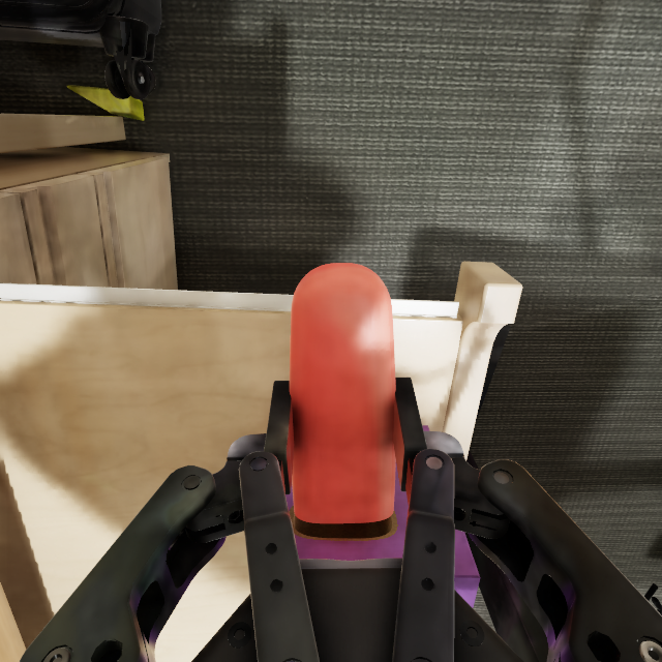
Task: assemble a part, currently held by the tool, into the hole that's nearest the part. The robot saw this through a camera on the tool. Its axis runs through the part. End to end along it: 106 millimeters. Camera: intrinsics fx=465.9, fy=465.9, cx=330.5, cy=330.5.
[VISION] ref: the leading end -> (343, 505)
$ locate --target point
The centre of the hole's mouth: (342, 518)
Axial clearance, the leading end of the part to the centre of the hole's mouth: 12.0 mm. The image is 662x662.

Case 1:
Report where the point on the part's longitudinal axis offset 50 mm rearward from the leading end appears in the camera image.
(342, 408)
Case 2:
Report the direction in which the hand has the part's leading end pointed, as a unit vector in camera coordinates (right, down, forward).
[0.02, 0.90, 0.44]
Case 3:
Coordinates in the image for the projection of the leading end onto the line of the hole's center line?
(343, 498)
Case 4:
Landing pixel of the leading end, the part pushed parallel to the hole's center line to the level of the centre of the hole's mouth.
(342, 526)
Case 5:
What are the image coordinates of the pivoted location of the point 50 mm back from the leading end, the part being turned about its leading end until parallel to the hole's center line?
(349, 406)
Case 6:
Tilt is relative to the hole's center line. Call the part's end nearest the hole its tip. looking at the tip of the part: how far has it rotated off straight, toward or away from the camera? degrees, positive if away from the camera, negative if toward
+2°
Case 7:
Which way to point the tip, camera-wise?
Toward the camera.
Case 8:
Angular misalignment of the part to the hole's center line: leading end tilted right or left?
right
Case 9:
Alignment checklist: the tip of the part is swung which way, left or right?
right
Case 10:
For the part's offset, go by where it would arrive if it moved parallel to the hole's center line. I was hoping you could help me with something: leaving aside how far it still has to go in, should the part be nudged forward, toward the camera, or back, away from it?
back
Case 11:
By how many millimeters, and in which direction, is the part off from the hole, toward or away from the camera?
4.3 mm toward the camera
